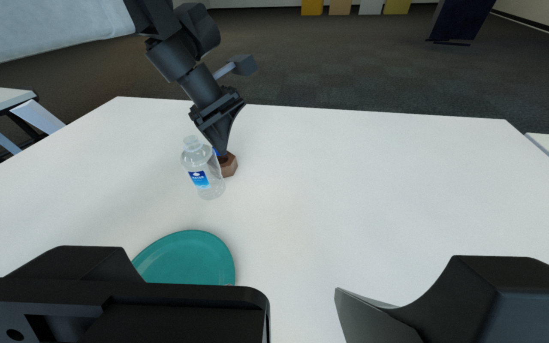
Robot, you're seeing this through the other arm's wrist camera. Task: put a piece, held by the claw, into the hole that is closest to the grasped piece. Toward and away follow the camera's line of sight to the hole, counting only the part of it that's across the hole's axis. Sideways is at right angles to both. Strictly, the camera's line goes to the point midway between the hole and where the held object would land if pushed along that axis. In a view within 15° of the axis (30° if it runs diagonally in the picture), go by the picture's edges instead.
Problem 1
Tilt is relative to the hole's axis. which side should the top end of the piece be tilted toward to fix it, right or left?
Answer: left

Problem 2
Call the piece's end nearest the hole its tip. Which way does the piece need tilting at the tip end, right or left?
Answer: Right

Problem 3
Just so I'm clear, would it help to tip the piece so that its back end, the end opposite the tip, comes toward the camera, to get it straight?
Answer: Yes

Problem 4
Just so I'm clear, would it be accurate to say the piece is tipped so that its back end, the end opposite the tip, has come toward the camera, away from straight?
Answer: No

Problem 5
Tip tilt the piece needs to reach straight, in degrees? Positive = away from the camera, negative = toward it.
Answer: +15.0°
